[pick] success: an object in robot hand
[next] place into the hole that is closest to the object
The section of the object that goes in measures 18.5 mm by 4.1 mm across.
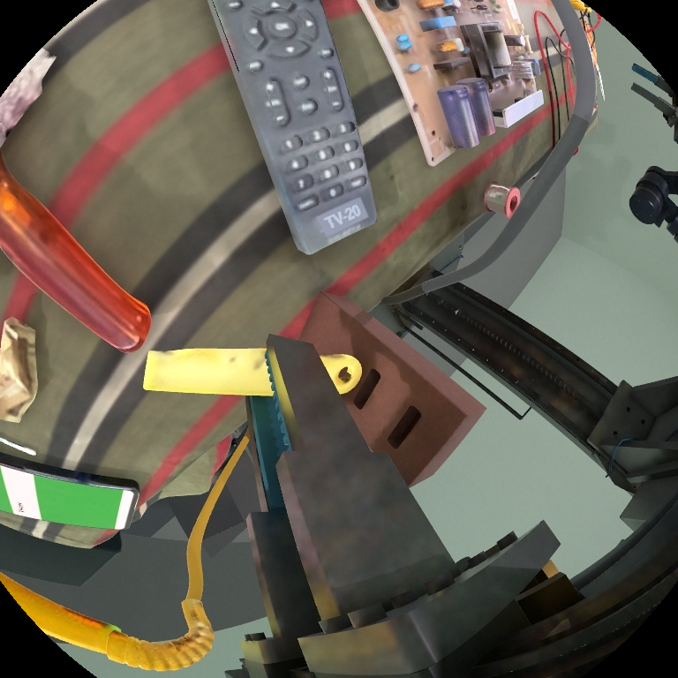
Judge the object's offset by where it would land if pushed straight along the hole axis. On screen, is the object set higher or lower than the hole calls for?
higher
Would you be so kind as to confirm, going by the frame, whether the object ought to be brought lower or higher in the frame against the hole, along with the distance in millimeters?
Lower, 6.6 mm
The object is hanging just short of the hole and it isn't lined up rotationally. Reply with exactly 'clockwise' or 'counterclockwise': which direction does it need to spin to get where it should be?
clockwise
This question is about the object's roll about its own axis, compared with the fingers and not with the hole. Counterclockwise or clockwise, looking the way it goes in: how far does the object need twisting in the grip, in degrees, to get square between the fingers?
clockwise, 13 degrees
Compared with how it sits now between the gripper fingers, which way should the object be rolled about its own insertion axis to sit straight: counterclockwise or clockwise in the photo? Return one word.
clockwise
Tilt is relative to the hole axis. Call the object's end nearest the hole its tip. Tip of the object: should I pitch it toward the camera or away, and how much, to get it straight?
Away, 5°
